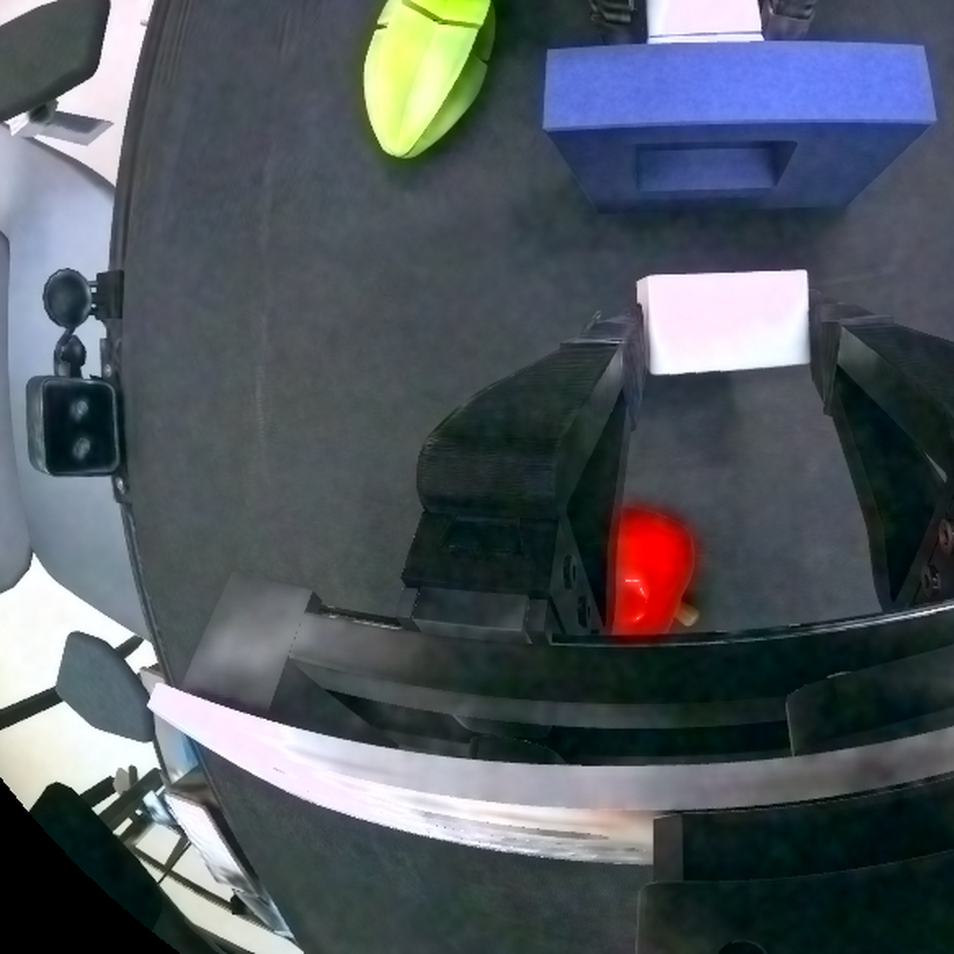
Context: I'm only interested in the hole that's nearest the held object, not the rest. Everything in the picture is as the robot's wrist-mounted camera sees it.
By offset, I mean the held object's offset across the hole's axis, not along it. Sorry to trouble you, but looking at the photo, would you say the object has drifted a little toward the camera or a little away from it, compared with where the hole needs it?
toward
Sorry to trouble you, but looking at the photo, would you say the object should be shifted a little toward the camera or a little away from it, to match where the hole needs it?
away
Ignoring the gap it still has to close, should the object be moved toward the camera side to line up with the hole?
No
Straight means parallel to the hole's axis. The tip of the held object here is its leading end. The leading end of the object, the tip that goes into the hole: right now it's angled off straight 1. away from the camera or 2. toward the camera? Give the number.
2
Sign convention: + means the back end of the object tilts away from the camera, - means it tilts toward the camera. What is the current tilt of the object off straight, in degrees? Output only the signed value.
+5
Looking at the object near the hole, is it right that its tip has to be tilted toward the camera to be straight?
No
